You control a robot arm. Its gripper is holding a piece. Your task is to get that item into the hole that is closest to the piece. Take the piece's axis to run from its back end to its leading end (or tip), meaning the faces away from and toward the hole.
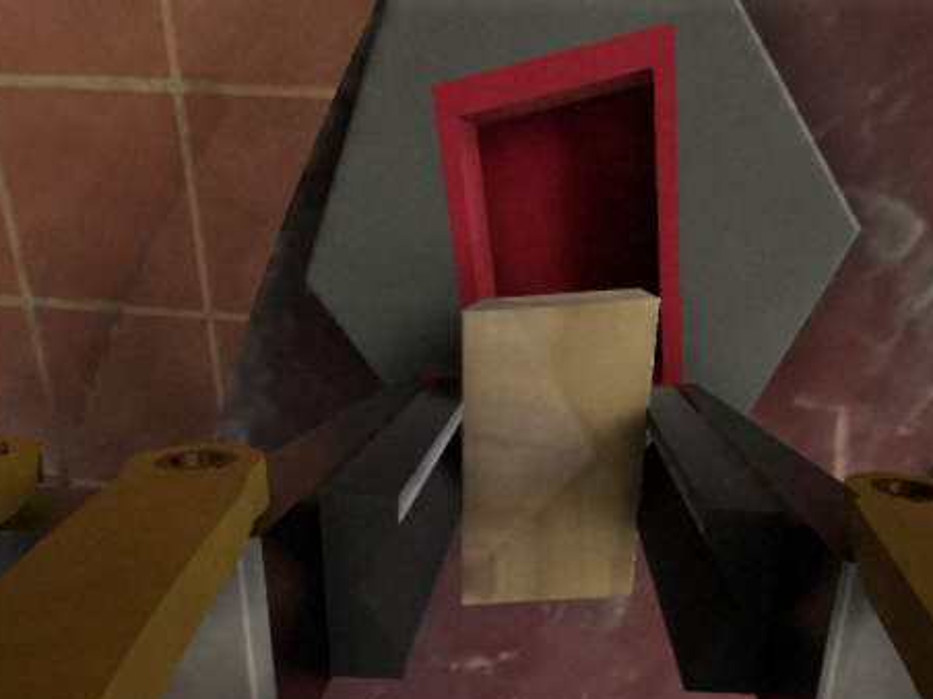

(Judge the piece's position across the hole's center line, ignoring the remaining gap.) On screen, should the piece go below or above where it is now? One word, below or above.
above
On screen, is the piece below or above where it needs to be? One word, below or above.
below
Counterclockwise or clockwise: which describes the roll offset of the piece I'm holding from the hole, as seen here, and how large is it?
Clockwise, 8°.
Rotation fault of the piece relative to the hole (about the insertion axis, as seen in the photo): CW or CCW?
CW
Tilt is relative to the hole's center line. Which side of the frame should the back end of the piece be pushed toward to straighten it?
Left
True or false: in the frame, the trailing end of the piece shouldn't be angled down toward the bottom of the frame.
False
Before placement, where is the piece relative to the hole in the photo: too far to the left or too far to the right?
It's too far to the left.
